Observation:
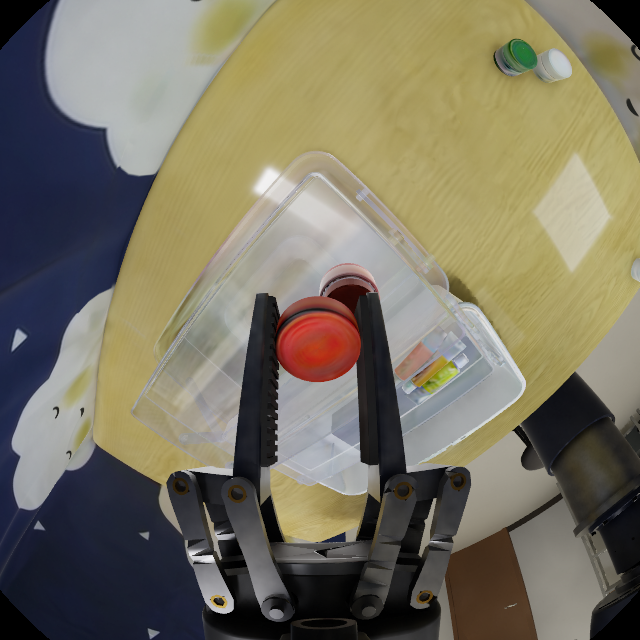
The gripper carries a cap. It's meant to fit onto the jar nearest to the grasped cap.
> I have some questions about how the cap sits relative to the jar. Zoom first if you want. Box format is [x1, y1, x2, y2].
[210, 220, 420, 430]
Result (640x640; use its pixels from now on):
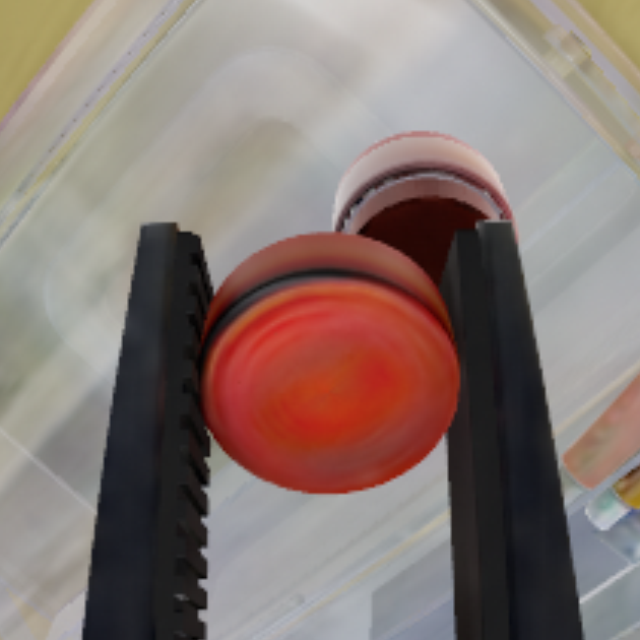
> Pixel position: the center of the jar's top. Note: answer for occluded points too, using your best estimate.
(429, 277)
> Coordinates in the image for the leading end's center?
(327, 346)
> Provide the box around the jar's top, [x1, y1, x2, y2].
[343, 196, 514, 351]
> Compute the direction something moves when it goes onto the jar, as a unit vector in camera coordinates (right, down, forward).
[0.04, -0.46, 0.89]
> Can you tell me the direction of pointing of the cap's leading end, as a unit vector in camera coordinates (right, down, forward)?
[-0.02, -0.45, 0.89]
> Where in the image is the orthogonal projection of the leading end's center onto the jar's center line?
(440, 357)
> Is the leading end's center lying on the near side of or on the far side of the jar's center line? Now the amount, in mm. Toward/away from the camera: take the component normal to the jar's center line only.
2 mm to the near side
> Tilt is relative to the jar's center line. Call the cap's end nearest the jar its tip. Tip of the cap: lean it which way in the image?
Right
